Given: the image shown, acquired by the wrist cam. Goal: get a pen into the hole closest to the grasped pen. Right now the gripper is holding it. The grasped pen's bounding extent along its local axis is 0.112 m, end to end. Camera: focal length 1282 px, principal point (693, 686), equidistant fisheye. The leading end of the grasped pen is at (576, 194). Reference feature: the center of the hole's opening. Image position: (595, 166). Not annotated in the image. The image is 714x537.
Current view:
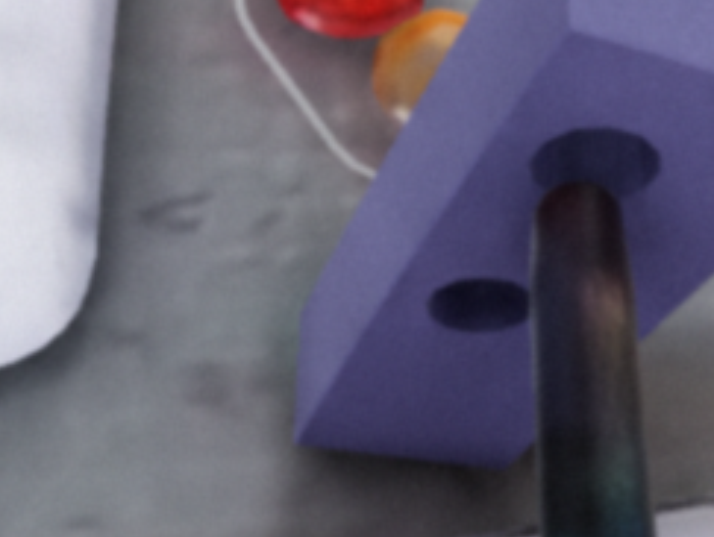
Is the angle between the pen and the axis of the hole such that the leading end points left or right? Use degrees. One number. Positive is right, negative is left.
-1
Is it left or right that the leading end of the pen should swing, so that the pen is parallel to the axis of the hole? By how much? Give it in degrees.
Right, 1°
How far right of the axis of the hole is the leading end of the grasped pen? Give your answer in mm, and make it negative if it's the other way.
-2.1
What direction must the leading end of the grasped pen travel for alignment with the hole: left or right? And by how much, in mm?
Right, 2.1 mm
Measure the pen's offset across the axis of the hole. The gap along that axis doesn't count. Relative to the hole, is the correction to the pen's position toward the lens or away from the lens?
Toward the lens
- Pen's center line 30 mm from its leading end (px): (591, 439)
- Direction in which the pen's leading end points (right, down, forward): [-0.09, -0.97, 0.22]
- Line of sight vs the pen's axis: 55°
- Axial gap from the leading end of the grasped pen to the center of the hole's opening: 0.5 mm
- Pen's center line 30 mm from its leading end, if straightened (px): (585, 439)
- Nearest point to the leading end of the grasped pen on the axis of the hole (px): (595, 170)
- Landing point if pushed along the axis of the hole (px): (576, 190)
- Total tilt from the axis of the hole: 1°
